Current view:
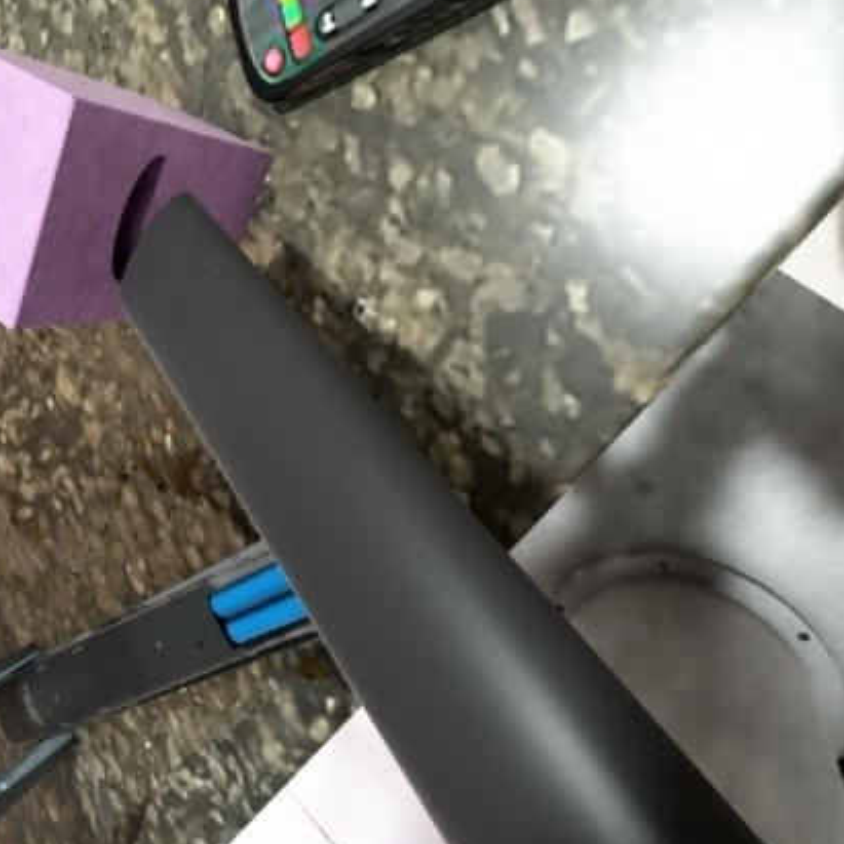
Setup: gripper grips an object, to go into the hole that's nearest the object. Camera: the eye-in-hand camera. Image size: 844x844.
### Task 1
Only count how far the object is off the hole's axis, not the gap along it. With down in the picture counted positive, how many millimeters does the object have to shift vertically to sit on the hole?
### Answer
-5 mm
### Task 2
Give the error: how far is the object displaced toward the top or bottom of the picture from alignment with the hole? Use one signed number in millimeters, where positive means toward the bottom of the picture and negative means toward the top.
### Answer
+5 mm
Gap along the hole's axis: 16 mm
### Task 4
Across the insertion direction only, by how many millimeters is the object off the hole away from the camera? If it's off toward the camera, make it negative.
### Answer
-7 mm
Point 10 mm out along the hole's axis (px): [156, 236]
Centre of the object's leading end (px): [146, 253]
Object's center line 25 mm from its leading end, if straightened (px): [215, 297]
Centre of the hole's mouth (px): [132, 221]
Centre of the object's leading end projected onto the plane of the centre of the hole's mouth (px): [107, 228]
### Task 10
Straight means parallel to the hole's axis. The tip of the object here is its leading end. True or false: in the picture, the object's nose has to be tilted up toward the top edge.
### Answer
False
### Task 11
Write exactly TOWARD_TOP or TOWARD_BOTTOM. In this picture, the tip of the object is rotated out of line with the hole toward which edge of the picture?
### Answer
TOWARD_TOP
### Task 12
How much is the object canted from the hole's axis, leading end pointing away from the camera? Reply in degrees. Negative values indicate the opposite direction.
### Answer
13
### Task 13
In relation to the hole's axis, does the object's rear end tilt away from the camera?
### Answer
No
